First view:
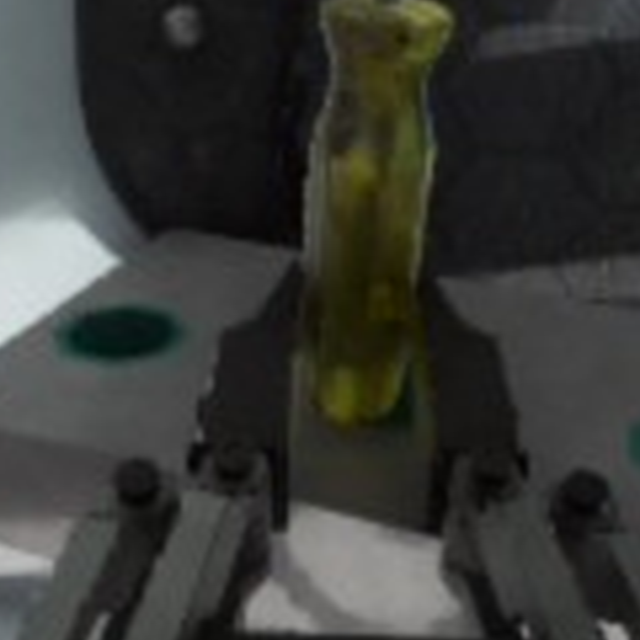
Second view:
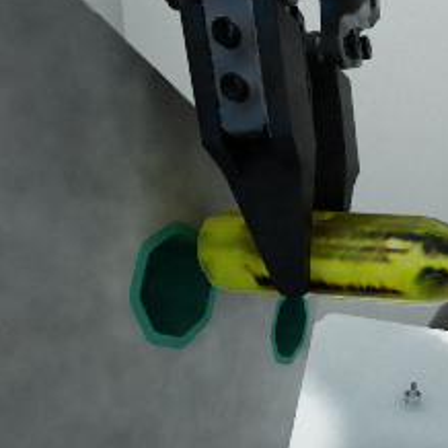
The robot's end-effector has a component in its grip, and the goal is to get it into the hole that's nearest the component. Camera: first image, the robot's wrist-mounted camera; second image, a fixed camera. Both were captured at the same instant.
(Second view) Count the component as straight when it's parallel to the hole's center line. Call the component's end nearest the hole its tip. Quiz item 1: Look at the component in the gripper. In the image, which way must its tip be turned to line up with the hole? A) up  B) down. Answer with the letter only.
A

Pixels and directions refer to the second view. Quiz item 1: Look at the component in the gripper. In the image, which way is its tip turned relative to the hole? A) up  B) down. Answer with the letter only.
B

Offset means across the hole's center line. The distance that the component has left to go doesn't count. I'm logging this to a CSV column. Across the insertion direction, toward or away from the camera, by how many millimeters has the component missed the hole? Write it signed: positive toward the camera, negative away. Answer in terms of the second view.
-8.3

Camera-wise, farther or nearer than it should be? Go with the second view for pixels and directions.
Farther

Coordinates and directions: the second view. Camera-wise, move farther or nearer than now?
Nearer

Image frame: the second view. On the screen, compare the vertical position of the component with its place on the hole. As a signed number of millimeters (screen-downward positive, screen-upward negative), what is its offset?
-11.2 mm

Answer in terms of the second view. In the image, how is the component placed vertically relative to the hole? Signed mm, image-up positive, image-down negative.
+11.2 mm
